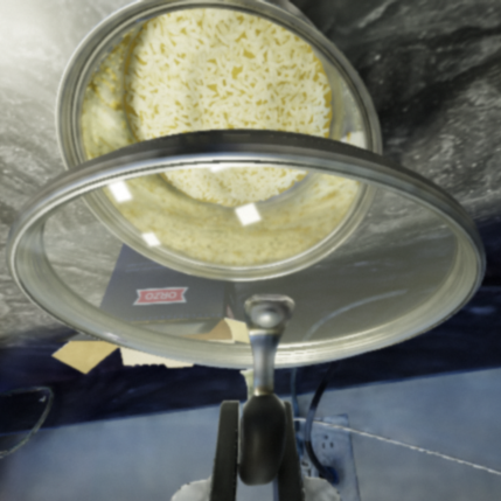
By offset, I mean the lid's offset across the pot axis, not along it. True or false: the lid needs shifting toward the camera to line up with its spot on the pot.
False
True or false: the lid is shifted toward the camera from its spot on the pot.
True
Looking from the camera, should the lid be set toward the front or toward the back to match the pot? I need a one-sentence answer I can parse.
It should be set toward the back.
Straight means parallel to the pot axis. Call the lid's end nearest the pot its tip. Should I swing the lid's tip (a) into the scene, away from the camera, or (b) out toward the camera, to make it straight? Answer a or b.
a
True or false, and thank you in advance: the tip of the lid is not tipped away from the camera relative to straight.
True
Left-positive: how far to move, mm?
17.3 mm
